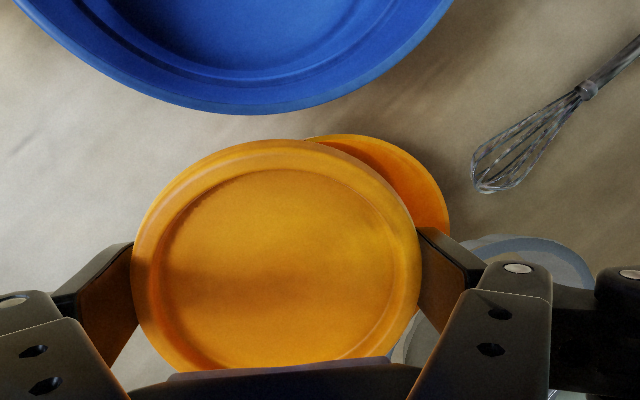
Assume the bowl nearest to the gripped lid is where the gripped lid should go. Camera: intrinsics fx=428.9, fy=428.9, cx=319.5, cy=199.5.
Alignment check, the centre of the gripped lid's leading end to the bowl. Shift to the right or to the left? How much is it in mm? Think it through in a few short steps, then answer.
Leading end at [280, 277], bowl at [336, 254]
Gap along the axis ≈ 9.9 mm
Pushed straight on, it lands at [276, 261]
Its miss has a component of 57.8 px to the left
Scale that way ≈ 3.3 px/mm
Offset = 57.8 / 3.3 = 17.5 mm
Answer: 17.5 mm right
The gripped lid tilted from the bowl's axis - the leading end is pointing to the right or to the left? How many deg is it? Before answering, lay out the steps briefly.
Leading end at [280, 277]
10 mm back along its center line: [281, 296]
If it were straight, that would be at [285, 295]
The difference has a component of 4.1 px to the left
At about 3.93 px/mm, that's 4.1 / 3.93 = 1.0 mm
Its tail end leans asin(1.0 / 10) = 6° that way, so its leading end points to the right
Answer: 6° right
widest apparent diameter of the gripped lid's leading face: 288 px
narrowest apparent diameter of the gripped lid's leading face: 250 px
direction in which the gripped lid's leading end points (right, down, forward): [-0.10, -0.33, 0.94]
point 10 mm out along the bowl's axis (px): [344, 269]
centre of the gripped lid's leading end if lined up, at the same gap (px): [344, 269]
